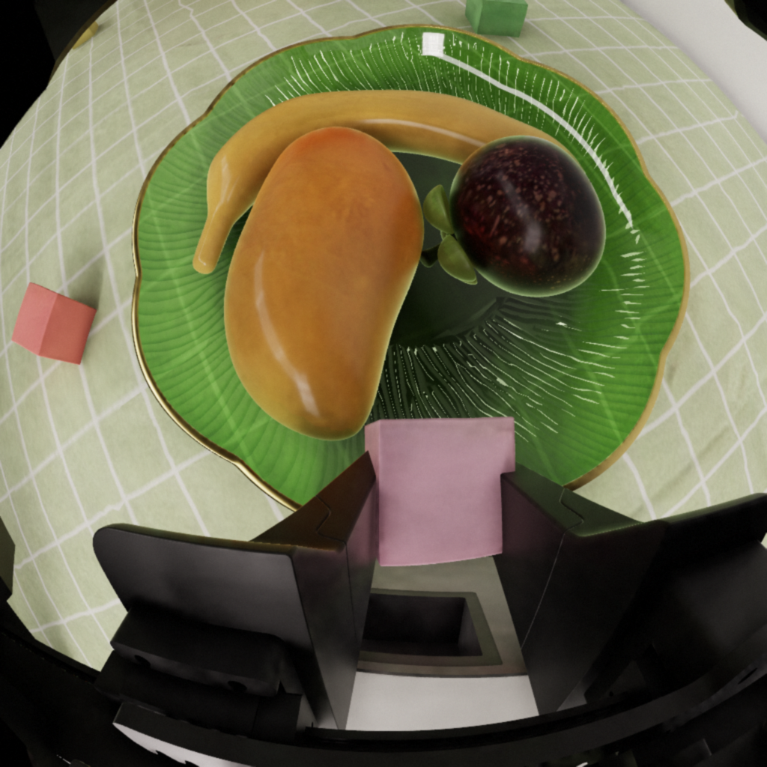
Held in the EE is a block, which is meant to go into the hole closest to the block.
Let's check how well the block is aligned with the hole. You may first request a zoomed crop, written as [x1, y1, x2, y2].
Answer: [180, 360, 560, 740]
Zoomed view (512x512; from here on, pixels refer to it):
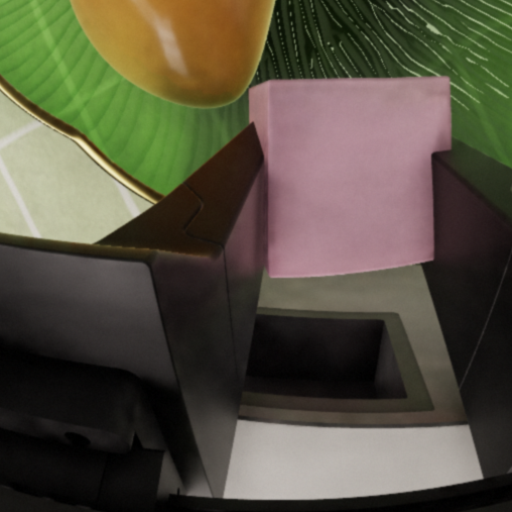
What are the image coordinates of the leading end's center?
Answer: [339, 248]
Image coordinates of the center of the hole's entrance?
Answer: [314, 351]
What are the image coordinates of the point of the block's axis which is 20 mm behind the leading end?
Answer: [338, 152]
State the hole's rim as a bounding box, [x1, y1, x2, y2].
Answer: [217, 310, 408, 399]
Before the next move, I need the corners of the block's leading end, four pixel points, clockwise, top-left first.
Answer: [251, 233], [388, 224], [450, 261], [267, 280]
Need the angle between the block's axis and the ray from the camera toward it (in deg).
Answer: 74.3
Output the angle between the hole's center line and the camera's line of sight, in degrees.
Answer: 60.5
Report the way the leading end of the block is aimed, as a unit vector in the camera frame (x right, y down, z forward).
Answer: [0.02, 0.99, -0.15]
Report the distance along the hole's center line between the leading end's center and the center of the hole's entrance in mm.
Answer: 23.7 mm
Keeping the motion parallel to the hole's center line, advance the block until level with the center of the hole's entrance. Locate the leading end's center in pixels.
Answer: [327, 347]
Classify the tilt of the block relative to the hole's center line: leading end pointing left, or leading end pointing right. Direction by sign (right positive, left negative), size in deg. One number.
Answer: 5.6
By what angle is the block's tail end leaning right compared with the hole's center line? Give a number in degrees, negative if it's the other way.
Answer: -5.6
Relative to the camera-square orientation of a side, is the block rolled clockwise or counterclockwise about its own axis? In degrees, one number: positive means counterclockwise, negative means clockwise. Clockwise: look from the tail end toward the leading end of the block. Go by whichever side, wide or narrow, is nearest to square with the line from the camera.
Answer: 14.0
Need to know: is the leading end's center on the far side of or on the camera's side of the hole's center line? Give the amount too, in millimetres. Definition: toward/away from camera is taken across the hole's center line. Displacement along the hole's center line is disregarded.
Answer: 2.5 mm to the far side
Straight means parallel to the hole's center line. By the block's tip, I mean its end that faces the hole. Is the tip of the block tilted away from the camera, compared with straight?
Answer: No
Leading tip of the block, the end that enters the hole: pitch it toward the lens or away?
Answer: Away
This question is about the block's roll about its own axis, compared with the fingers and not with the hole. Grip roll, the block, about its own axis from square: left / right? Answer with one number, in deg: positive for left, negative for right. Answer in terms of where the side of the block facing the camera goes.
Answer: -7.9
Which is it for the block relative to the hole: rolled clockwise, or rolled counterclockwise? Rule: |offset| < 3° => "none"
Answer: Counterclockwise
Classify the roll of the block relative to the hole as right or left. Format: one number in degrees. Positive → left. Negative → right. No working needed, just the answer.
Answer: -10.8
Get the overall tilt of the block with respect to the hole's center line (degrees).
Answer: 6.0
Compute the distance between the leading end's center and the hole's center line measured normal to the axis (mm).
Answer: 3.7
